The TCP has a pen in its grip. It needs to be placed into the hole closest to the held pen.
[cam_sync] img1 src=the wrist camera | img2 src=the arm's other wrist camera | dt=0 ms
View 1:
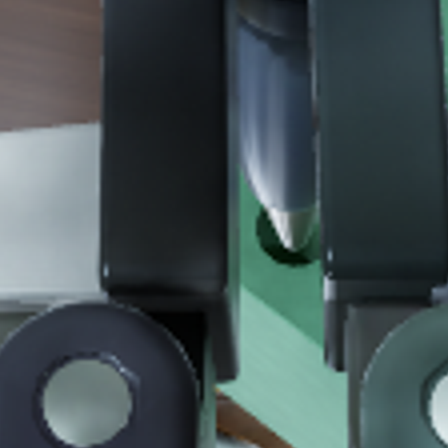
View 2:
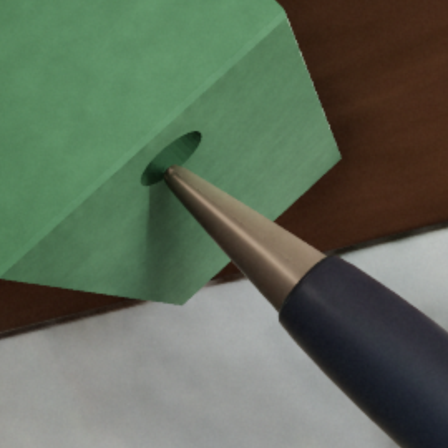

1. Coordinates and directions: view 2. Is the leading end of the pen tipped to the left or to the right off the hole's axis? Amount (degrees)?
left, 6 degrees
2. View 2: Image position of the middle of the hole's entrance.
(171, 158)
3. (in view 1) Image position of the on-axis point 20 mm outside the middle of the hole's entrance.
(318, 154)
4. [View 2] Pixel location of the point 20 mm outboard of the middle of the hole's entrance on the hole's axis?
(317, 316)
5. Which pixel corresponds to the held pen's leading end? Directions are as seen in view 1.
(294, 242)
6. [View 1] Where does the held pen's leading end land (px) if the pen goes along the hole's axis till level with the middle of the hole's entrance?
(293, 245)
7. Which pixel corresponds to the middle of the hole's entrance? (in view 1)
(294, 229)
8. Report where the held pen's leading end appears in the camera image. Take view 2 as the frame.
(167, 169)
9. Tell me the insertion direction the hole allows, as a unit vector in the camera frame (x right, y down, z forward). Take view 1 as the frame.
[0.00, 0.38, 0.93]
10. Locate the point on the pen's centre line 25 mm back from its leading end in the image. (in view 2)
(373, 349)
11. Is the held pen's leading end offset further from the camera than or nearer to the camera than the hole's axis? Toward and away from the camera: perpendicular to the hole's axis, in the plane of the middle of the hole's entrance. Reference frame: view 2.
nearer
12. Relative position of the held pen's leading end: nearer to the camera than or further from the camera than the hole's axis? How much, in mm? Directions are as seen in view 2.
nearer, 1 mm
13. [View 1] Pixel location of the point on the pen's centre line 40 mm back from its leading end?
(294, 56)
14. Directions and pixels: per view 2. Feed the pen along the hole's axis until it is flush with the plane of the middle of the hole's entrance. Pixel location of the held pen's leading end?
(160, 162)
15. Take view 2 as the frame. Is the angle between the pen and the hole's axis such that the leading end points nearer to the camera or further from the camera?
further
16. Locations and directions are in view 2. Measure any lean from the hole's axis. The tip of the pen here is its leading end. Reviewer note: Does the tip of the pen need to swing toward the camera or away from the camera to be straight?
The tip needs to swing 2° toward the camera.
